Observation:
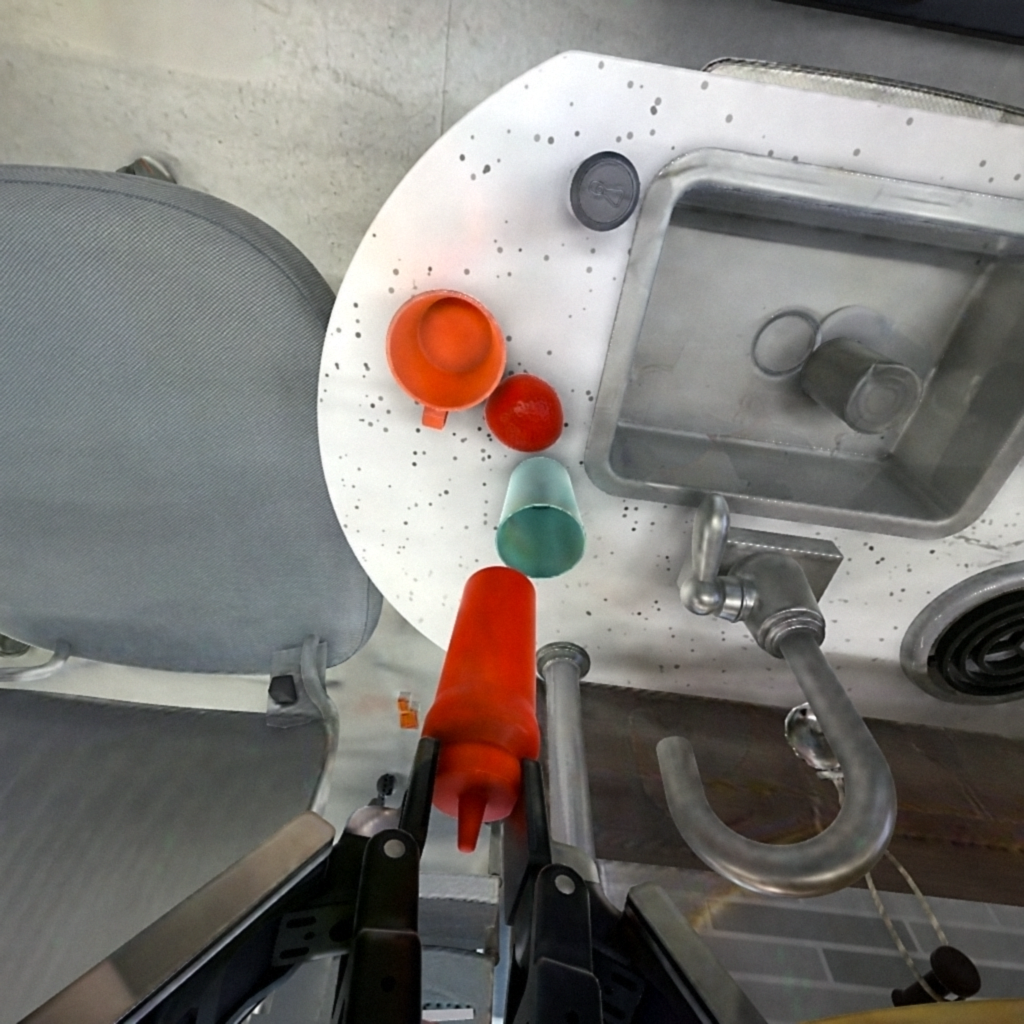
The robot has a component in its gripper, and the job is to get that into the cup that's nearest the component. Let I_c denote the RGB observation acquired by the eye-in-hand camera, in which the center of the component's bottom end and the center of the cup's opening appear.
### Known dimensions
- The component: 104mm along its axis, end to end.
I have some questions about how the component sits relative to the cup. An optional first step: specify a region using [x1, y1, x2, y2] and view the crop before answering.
[270, 280, 790, 800]
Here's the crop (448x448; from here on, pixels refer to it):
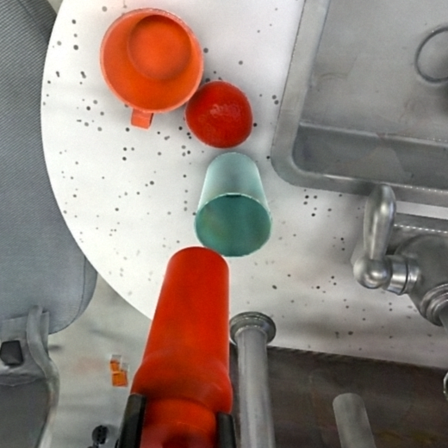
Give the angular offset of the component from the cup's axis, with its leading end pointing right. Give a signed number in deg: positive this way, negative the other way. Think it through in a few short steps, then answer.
Leading end at (198, 269)
50 mm back along its center line: (187, 350)
If it were straight, that would be at (191, 349)
The difference has a component of 3.7 px left
At about 2.46 px/mm, that's 3.7 / 2.46 = 1.5 mm
Its tail end leans asin(1.5 / 50) = 2° that way, so its leading end points right
So: 2
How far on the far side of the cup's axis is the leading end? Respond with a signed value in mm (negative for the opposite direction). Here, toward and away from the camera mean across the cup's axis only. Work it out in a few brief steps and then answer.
Leading end at (198, 269), cup at (233, 226)
Gap along the axis ≈ 56.2 mm
Pushed straight in, it lands at (203, 209)
Its miss has a component of 16.4 px to the near side
Scale that way ≈ 1.38 px/mm
Offset = 16.4 / 1.38 = 11.9 mm
So: -11.9
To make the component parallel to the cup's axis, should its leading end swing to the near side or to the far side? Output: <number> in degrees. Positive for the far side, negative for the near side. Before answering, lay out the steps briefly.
If it were straight, the component would be seen about 40° from end-on
It's seen about 41° from end-on
Its tail end leans 41 - 40 = 1° to the far side, so its leading end points to the near side
So: 1
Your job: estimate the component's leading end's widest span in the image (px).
62
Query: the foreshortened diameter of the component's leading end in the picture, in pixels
47
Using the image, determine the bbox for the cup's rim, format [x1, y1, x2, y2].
[196, 194, 270, 256]
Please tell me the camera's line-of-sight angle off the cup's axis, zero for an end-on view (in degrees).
34
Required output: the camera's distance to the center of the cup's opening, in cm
28.6 cm
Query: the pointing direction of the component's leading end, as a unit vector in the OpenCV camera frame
[0.07, -0.53, 0.85]
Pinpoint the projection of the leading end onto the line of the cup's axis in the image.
(234, 289)
